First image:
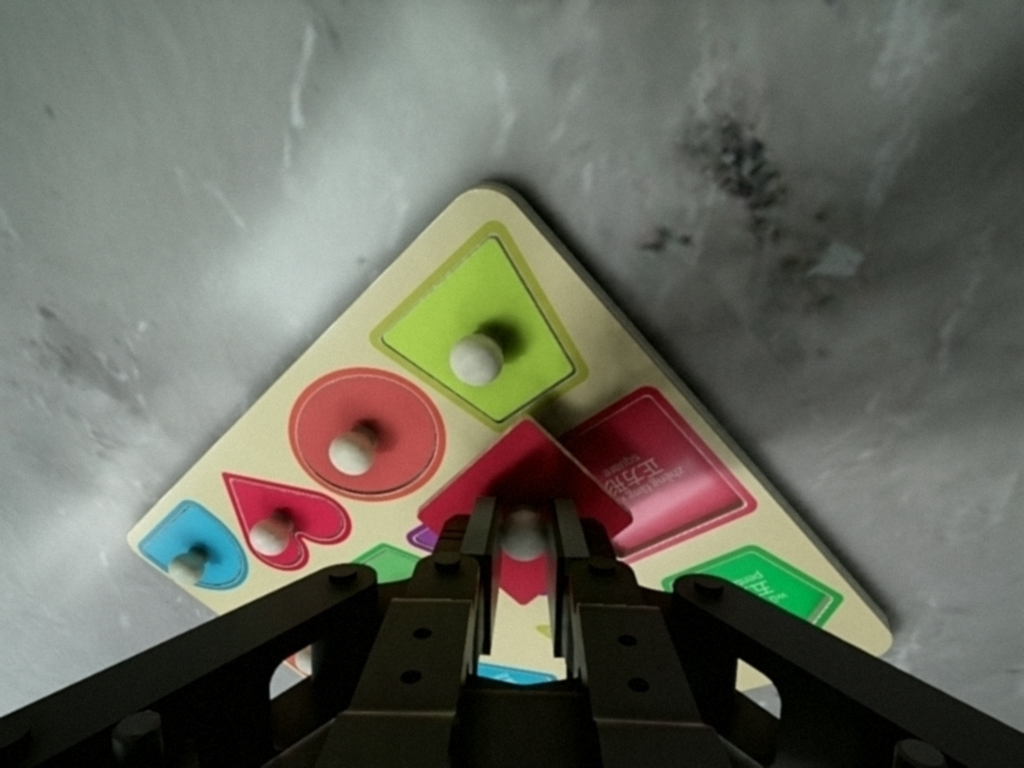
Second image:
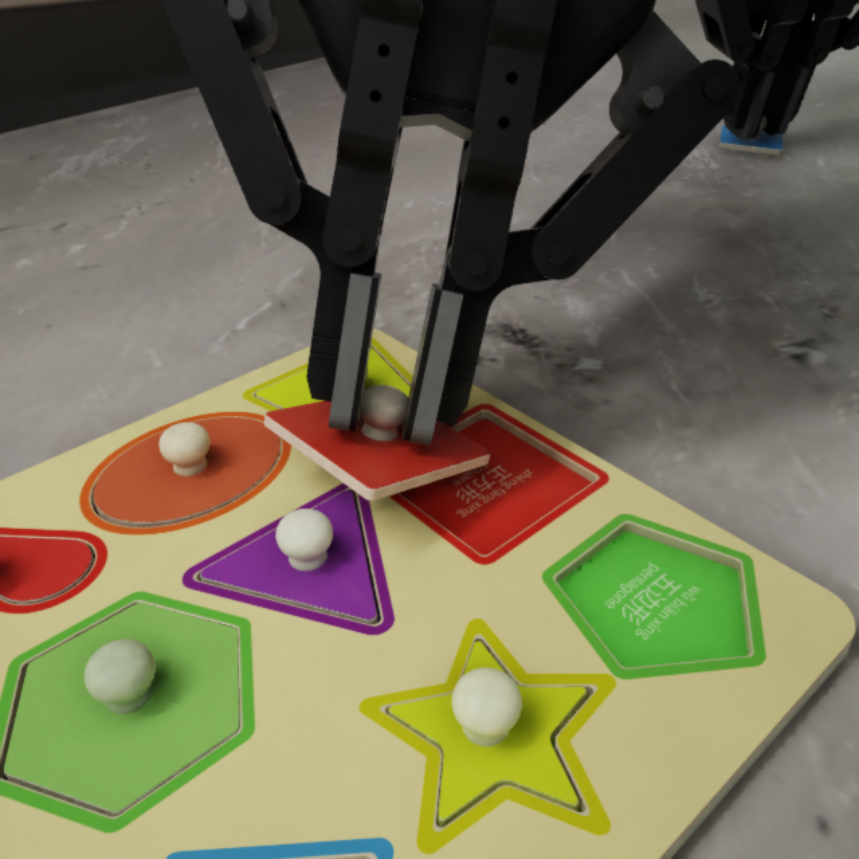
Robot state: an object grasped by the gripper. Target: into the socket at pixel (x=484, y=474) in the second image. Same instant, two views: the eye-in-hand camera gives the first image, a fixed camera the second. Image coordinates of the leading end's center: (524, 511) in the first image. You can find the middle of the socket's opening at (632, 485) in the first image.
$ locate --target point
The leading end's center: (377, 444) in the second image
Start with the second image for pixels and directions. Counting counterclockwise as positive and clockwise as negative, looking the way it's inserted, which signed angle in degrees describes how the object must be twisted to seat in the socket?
-2°

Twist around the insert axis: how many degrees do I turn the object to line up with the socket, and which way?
2°, clockwise

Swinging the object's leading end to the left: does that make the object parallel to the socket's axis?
No

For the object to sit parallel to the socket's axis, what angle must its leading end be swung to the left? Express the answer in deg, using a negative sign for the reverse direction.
-12

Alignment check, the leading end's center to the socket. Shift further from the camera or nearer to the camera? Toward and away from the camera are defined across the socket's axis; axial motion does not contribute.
Further

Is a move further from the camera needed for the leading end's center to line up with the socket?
Yes

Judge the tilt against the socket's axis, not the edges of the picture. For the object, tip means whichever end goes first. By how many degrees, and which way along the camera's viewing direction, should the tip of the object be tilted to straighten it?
12° away from the camera

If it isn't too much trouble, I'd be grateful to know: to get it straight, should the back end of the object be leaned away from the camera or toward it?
Toward

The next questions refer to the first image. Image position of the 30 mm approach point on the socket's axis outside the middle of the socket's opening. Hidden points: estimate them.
(624, 570)

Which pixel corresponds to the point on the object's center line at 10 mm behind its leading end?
(524, 533)

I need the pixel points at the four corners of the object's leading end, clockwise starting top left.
(415, 509), (526, 411), (634, 514), (523, 600)

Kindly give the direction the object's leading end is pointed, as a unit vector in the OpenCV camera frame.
[0.03, -0.35, 0.94]

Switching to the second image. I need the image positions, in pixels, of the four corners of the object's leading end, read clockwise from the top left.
(261, 423), (383, 398), (490, 463), (369, 502)

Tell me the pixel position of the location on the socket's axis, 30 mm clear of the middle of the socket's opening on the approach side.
(487, 381)

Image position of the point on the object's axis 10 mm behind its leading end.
(383, 409)

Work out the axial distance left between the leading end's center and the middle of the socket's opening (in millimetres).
13.0

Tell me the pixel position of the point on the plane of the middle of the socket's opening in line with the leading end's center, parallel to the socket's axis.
(380, 482)

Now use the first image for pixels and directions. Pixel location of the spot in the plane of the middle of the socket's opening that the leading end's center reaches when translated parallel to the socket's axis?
(534, 480)
